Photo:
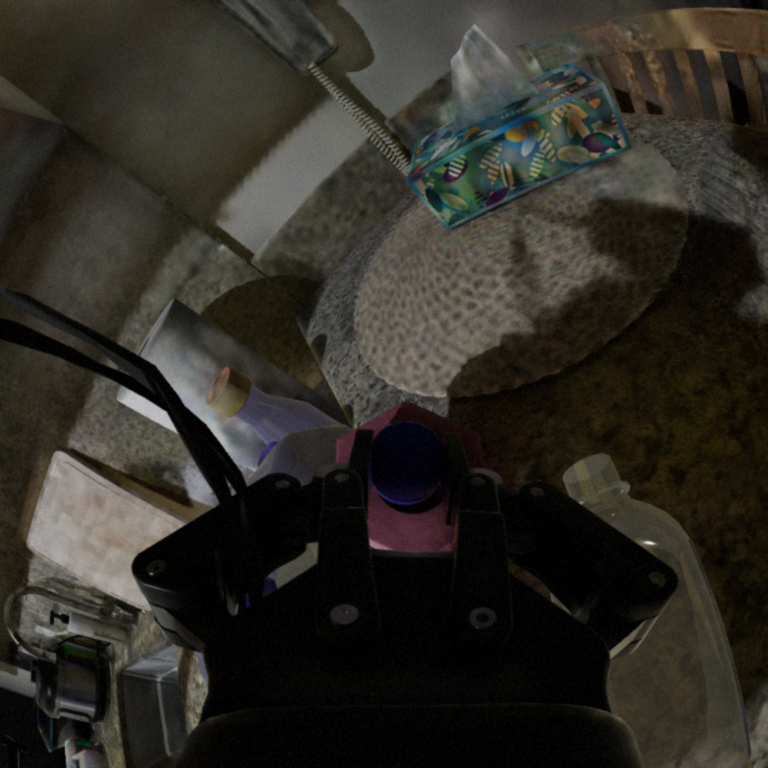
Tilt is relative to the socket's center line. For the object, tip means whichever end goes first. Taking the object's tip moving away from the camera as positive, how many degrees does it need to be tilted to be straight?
7°

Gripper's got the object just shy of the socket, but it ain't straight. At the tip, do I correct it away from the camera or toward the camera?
Away

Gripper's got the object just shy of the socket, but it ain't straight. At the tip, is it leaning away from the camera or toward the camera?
Toward

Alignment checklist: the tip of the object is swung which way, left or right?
right

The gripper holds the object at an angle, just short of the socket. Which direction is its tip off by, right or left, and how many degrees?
Right, 2 degrees

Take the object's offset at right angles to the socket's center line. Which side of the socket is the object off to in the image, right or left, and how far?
Left, 3.6 mm

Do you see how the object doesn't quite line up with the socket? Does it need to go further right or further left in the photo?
It needs to go further right.

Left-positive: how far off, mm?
3.6 mm
